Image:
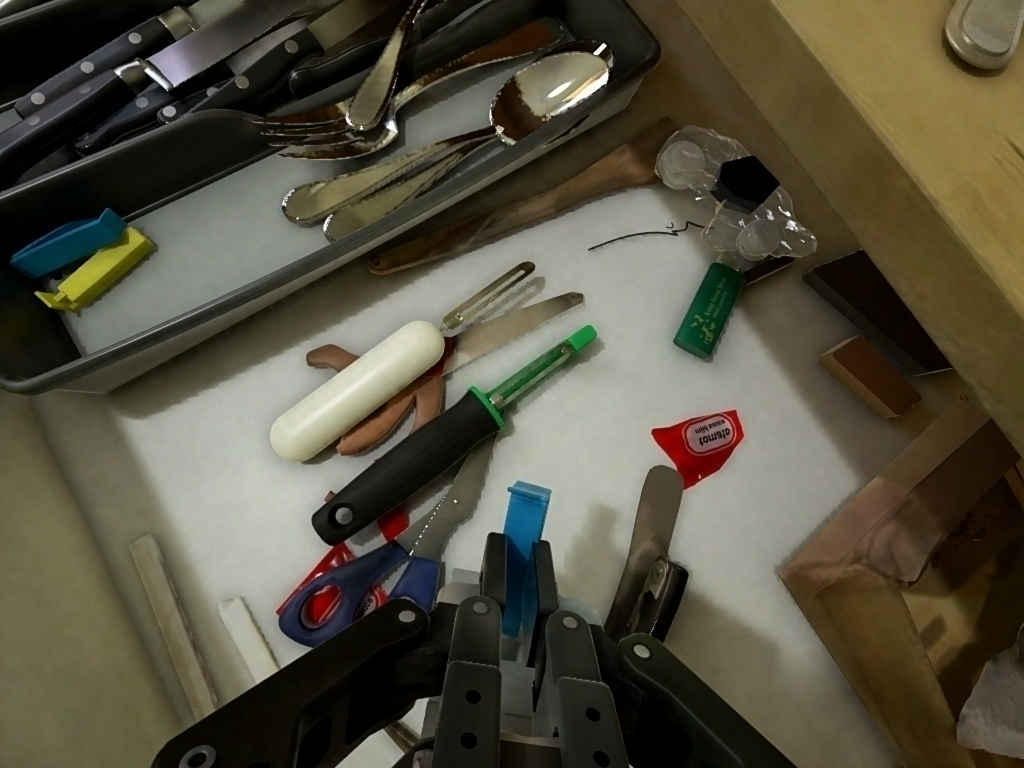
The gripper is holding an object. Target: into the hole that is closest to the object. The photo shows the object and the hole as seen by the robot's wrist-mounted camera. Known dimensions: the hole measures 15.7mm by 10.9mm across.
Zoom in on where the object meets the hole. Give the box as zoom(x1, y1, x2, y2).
zoom(360, 500, 590, 730)
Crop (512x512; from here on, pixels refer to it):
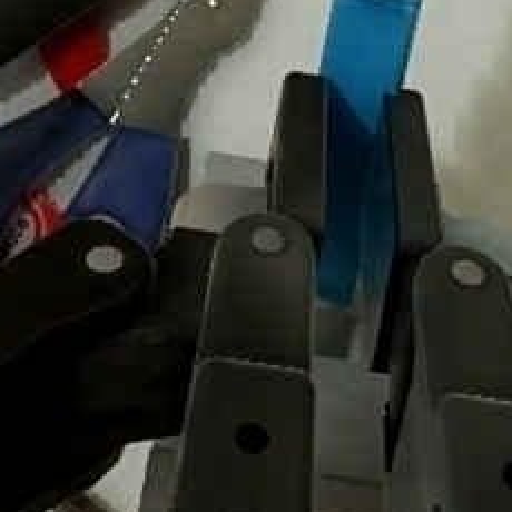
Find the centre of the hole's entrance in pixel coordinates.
(313, 330)
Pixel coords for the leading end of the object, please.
(318, 281)
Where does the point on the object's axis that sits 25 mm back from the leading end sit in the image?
(346, 152)
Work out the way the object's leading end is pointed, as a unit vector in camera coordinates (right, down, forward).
[-0.18, 0.96, 0.22]
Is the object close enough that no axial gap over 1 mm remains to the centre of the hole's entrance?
No
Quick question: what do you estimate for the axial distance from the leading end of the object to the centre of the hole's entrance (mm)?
6.4
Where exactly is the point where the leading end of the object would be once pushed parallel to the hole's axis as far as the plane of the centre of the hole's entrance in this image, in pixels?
(311, 314)
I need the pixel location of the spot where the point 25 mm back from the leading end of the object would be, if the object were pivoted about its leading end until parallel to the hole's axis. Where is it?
(348, 147)
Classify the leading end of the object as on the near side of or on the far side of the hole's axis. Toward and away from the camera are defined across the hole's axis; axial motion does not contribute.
Far side
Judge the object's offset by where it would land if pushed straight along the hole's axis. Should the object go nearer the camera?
Yes
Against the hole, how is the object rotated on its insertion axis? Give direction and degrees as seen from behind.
Clockwise 14°
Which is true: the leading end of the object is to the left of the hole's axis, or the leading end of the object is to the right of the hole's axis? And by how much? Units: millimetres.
0.9 mm left
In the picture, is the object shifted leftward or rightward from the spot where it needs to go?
It's shifted leftward.
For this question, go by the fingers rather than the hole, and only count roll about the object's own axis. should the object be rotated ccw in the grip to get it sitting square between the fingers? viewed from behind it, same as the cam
yes
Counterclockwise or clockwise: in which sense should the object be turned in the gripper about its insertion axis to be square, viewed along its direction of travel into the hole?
Counterclockwise
